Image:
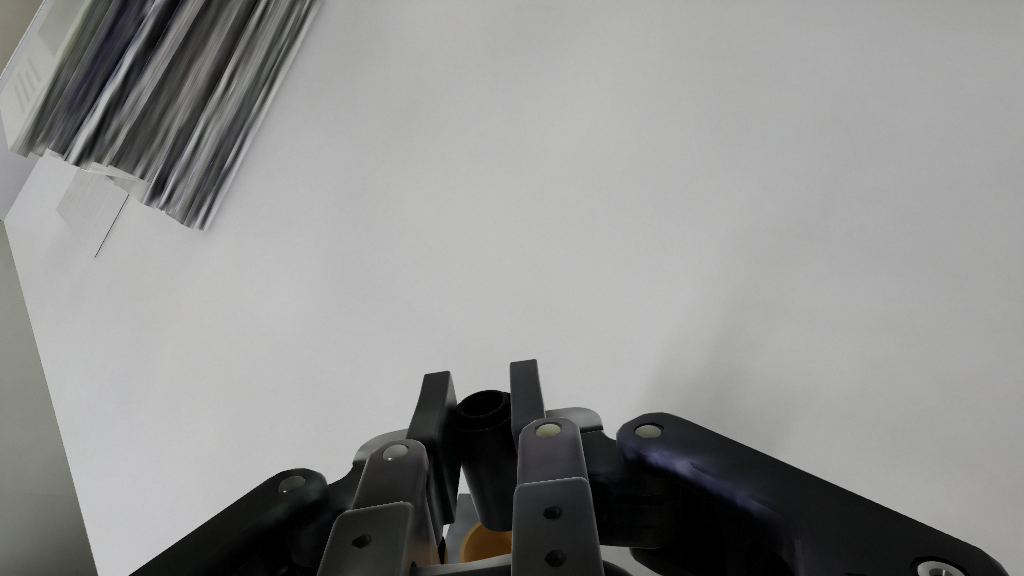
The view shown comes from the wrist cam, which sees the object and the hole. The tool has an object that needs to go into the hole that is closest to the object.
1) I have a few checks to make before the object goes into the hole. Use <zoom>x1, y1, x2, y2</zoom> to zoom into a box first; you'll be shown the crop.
<zoom>400, 296, 680, 576</zoom>
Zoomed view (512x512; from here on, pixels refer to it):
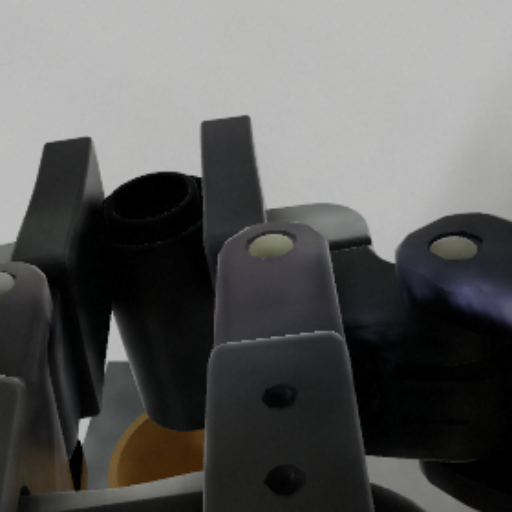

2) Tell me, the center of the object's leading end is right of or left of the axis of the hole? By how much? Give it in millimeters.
4.6 mm right

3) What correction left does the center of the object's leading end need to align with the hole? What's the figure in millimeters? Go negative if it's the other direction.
+4.6

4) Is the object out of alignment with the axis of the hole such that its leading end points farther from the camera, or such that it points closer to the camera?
closer

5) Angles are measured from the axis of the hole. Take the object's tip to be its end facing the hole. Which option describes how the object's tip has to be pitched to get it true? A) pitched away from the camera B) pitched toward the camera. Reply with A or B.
A
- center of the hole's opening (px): [185, 461]
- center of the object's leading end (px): [197, 393]
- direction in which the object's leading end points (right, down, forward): [0.19, 0.94, 0.30]
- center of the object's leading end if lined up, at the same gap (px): [167, 400]
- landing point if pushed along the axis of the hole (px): [214, 454]
